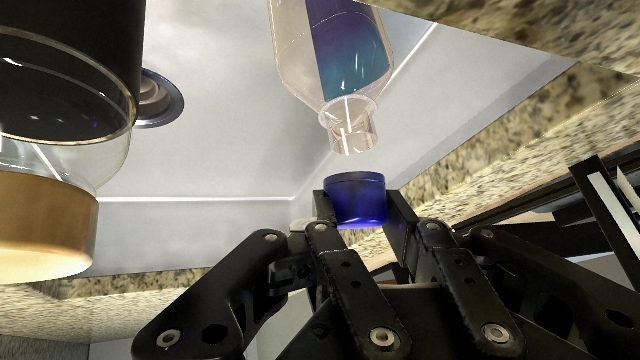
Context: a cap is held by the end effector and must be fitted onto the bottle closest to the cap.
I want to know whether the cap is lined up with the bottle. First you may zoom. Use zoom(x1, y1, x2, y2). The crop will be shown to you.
zoom(270, 90, 430, 250)
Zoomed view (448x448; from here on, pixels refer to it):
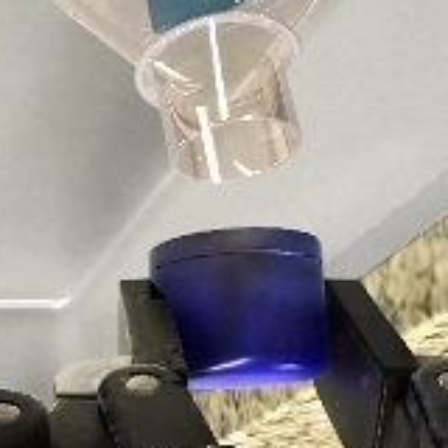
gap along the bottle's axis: 20.5 mm

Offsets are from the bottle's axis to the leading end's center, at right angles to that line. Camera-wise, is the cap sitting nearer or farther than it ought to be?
nearer
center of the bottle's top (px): (236, 151)
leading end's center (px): (233, 249)
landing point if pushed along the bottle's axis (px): (212, 150)

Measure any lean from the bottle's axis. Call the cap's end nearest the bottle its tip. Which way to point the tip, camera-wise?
Away from the camera.
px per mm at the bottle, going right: 5.3
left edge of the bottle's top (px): (170, 166)

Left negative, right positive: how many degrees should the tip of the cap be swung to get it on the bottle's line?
-8°

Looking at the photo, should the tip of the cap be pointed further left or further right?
It should be pointed further left.
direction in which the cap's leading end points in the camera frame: [-0.04, -0.97, 0.24]

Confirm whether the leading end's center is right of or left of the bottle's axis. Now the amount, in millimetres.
4.3 mm left

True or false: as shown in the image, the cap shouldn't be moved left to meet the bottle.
True
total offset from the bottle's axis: 5.0 mm
